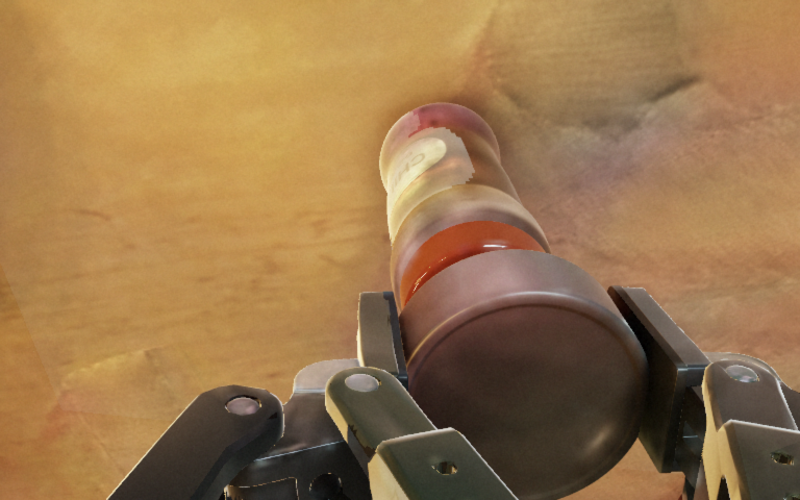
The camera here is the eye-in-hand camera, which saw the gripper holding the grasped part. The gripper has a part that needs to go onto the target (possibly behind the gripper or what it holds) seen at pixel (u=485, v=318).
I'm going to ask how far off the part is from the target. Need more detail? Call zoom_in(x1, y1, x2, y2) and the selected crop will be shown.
zoom_in(300, 10, 790, 500)
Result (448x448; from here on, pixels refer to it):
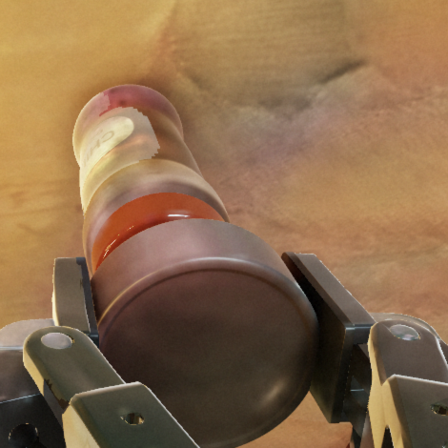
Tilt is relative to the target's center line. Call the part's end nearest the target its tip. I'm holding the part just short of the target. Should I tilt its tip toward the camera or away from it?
Toward the camera.
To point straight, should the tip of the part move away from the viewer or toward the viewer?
toward
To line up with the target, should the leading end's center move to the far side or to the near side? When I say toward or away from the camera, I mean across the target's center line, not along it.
far side
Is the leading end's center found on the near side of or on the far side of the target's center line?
near side
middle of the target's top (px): [169, 281]
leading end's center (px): [187, 315]
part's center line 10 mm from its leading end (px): [196, 340]
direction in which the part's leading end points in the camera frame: [-0.07, -0.42, 0.91]
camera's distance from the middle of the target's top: 19.4 cm
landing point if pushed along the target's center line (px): [168, 252]
